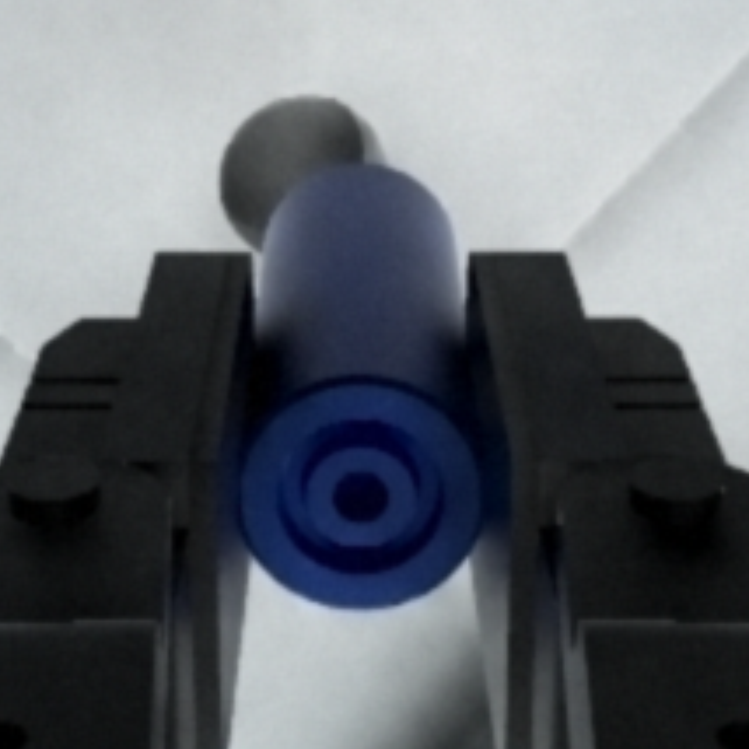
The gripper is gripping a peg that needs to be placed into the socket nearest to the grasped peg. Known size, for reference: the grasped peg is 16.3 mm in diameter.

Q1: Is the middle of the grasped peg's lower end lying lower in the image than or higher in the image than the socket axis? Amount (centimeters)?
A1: Lower, 0.01 cm
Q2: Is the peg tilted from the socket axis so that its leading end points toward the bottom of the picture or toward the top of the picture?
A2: Up
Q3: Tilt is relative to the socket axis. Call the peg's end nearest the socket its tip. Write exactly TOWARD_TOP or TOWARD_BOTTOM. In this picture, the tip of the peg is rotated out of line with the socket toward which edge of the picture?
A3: TOWARD_TOP
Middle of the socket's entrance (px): (304, 179)
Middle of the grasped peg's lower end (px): (359, 253)
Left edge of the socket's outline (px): (219, 182)
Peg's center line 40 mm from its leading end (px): (360, 443)
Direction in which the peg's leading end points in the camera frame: [0.00, -0.25, 0.97]
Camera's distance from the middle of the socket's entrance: 22.4 cm
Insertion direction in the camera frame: [-0.17, -0.15, 0.97]
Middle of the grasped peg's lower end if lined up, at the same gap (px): (365, 252)
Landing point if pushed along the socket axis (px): (299, 180)
